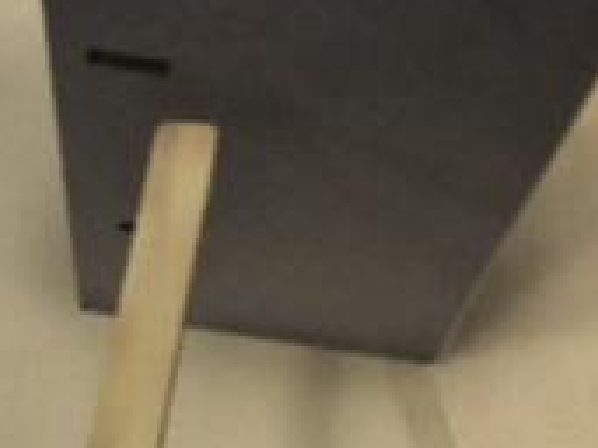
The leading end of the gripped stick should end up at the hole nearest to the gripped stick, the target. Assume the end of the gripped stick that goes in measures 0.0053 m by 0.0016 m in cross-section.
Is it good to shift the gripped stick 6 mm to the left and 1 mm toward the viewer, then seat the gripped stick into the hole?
No. Tilt the gripped stick's tail end 4.0 degrees away from the viewer, pivoting on its leading end. Turn it 13.0 degrees clockwise, as seen from its tail end. Then make that move, and slide it straight in.
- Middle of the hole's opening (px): [129, 63]
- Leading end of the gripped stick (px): [190, 126]
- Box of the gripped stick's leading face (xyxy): [157, 120, 223, 131]
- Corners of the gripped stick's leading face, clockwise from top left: [157, 120], [220, 124], [223, 131], [160, 127]
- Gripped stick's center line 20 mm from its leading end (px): [141, 368]
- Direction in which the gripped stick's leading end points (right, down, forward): [0.10, -0.86, 0.51]
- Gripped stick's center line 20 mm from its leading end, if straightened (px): [141, 373]
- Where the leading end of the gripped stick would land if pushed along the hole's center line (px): [198, 82]
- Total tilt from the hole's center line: 4.0 degrees
